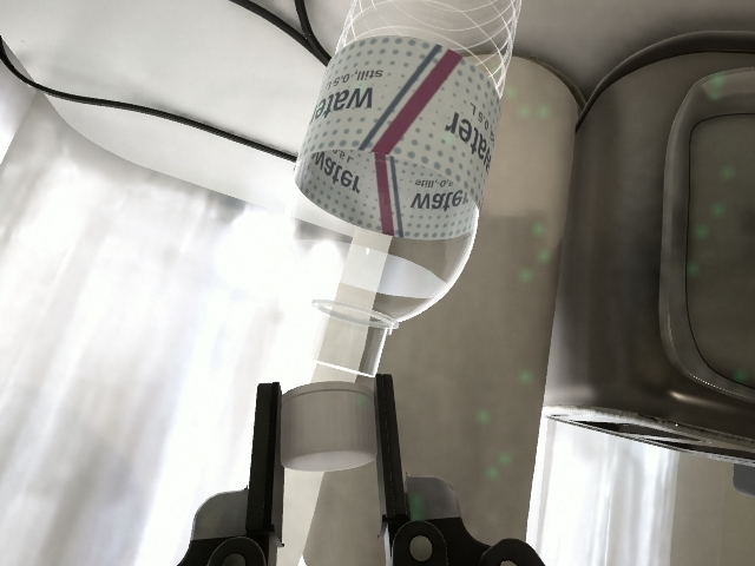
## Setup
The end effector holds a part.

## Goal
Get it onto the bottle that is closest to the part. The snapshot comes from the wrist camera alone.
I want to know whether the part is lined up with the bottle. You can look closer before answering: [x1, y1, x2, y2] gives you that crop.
[220, 300, 400, 480]
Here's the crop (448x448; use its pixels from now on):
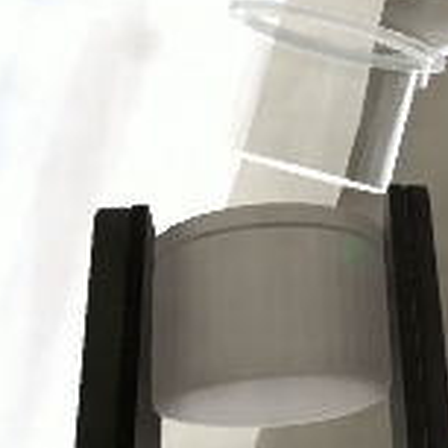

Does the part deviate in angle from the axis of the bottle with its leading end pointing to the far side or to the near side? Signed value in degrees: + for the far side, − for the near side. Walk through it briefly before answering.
If it were straight, the part would be seen about 92° from end-on
It's seen about 71° from end-on
Its back end leans 92 - 71 = 21° to the near side, so its leading end points to the far side
Final answer: 21

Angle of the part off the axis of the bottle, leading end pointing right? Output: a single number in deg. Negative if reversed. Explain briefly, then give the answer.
Leading end at (268, 245)
10 mm back along its center line: (270, 329)
If it were straight, that would be at (245, 330)
The difference has a component of 24.4 px right
At about 8.58 px/mm, that's 24.4 / 8.58 = 2.8 mm
Its back end leans asin(2.8 / 10) = 16° that way, so its leading end points left
Final answer: -16

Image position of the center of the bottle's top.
(298, 171)

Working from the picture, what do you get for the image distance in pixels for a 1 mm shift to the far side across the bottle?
0.3

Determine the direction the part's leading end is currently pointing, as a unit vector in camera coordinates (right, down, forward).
[-0.09, -0.84, 0.54]

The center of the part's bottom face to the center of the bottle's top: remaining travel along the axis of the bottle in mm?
9.5 mm

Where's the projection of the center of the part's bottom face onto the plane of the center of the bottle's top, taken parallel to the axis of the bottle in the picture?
(289, 167)

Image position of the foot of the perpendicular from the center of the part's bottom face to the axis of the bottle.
(278, 247)
